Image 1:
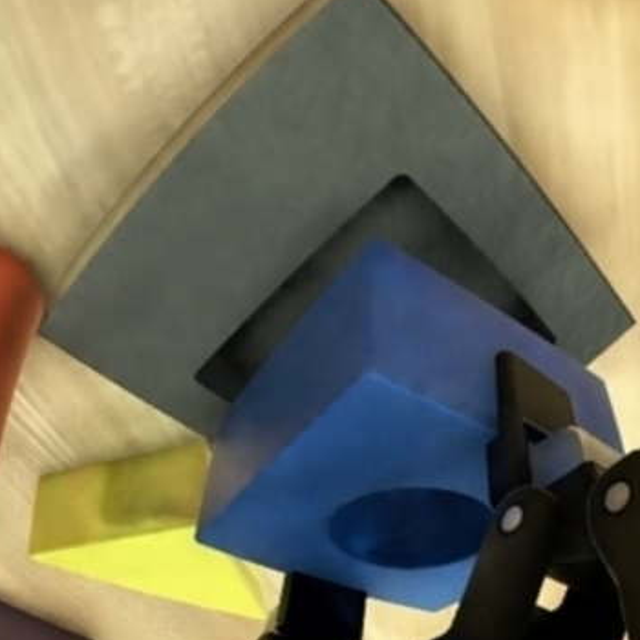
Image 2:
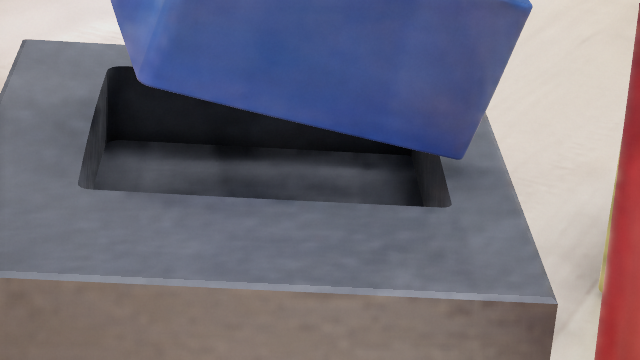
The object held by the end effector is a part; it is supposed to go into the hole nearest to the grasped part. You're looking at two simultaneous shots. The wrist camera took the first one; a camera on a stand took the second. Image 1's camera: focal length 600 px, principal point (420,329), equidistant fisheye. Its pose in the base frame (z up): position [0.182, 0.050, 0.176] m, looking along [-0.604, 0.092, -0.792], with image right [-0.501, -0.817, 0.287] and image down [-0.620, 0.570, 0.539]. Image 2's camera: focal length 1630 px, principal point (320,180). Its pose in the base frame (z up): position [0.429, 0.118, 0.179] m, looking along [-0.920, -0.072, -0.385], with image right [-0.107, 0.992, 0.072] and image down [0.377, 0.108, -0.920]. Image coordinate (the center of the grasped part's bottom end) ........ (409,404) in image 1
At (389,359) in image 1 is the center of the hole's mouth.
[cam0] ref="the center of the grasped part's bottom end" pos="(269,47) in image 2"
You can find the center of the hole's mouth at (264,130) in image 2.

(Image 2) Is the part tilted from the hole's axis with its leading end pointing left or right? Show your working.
Leading end at (269,47)
10 mm back along its center line: (285,8)
If it were straight, that would be at (272,5)
The difference has a component of 12.8 px right
At about 4.45 px/mm, that's 12.8 / 4.45 = 2.9 mm
Its tail end leans asin(2.9 / 10) = 17° that way, so its leading end points left
Answer: left

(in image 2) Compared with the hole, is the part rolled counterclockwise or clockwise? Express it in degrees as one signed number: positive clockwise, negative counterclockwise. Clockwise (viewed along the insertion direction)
-13

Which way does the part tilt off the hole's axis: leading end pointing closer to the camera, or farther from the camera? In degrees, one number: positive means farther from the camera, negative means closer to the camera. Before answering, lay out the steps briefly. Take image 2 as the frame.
If it were straight, the part would be seen about 72° from end-on
It's seen about 70° from end-on
Its tail end leans 72 - 70 = 2° closer to the camera, so its leading end points farther from the camera
Answer: 2
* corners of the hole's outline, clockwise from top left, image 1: (189,378), (403,167), (562,340), (380,491)
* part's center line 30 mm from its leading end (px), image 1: (411,503)
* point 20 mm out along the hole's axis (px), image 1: (408,403)
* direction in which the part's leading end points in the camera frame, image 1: [-0.03, -0.67, 0.74]
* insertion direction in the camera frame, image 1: [-0.29, -0.54, 0.79]
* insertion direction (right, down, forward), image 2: [-0.07, 0.92, 0.39]
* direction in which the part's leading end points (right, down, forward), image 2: [-0.36, 0.84, 0.40]
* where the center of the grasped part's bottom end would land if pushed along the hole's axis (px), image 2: (264,129)
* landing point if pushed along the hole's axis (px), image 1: (390,360)

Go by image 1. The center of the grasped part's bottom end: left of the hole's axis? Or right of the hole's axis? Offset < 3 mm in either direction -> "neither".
neither

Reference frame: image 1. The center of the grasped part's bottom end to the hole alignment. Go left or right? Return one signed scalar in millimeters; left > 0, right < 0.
0.2

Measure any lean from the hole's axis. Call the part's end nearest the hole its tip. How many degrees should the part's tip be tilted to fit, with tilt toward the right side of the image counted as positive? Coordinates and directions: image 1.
-17°

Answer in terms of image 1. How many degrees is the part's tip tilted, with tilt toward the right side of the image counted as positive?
17°
